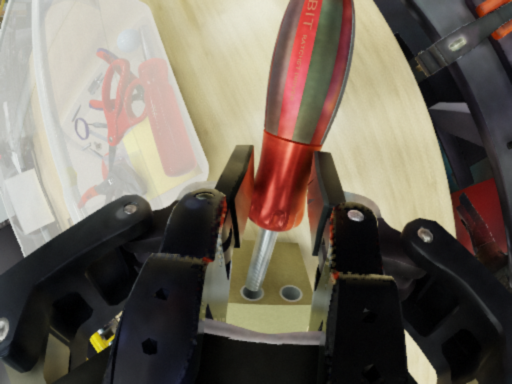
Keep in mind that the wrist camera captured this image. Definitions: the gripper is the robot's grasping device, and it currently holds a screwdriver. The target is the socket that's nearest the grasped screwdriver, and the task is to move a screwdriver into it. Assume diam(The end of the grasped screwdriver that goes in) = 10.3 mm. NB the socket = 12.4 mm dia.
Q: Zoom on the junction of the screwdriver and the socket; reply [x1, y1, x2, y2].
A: [180, 220, 280, 320]
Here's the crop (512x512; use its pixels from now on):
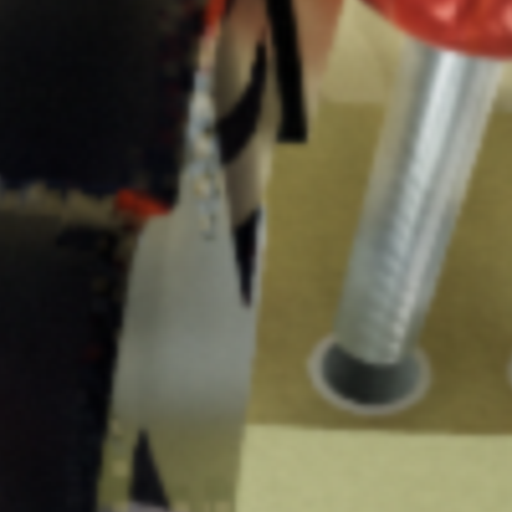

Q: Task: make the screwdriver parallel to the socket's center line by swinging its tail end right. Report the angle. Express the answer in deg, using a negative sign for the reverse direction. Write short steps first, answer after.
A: Leading end at (374, 335)
30 mm back along its center line: (427, 147)
If it were straight, that would be at (399, 135)
The difference has a component of 29.0 px right
At about 9.52 px/mm, that's 29.0 / 9.52 = 3.0 mm
Its tail end leans asin(3.0 / 30) = 6° that way, so its leading end points left
So: -6

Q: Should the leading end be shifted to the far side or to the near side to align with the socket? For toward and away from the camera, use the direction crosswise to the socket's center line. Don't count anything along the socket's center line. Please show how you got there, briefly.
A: Leading end at (374, 335), socket at (370, 369)
Gap along the axis ≈ 7.7 mm
Pushed straight in, it lands at (369, 378)
Its miss has a component of 9.4 px to the near side
Scale that way ≈ 5.72 px/mm
Offset = 9.4 / 5.72 = 1.6 mm
So: far side

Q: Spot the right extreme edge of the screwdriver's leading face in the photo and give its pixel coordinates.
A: (416, 343)

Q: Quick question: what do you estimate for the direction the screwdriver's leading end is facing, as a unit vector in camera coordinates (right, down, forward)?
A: [-0.19, 0.88, 0.43]
